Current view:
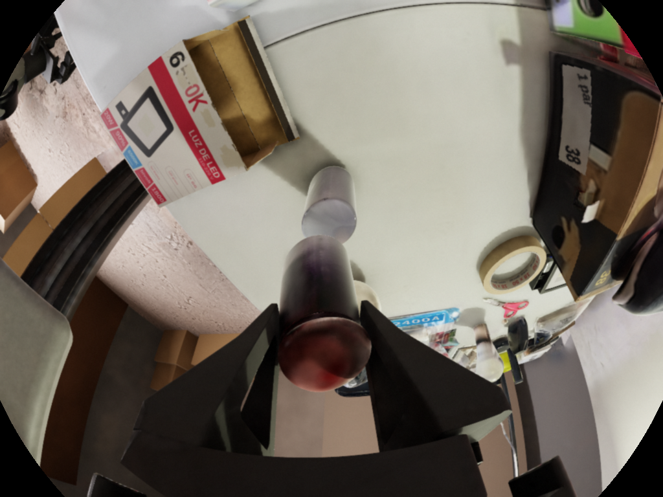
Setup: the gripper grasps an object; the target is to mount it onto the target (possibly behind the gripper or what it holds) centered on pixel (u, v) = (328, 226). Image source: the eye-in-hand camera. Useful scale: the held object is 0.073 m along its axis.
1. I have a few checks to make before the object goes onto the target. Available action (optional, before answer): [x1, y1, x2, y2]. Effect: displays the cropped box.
[160, 187, 470, 497]
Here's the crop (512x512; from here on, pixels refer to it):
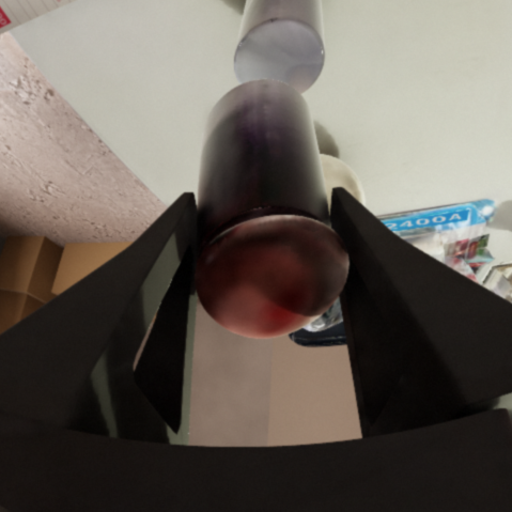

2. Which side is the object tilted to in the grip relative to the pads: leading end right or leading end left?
left

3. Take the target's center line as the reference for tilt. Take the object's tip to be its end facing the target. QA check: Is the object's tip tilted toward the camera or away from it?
The tip is tilted 18.1° away from the camera.

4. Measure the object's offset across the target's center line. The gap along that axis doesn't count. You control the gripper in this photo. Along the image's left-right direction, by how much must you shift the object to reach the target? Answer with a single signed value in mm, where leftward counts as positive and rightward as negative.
-6.0 mm

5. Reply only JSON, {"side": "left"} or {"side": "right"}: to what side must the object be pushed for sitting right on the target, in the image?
{"side": "right"}

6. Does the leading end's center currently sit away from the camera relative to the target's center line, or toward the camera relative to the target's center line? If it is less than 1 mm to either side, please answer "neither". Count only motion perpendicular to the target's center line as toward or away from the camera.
neither
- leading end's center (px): (256,139)
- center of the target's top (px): (278,64)
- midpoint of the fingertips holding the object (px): (263,207)
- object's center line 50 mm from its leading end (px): (262,241)
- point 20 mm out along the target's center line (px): (276,97)
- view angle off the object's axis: 33.3°
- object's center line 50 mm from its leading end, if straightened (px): (244,269)
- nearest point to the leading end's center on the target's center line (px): (273,141)
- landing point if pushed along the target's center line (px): (264,63)
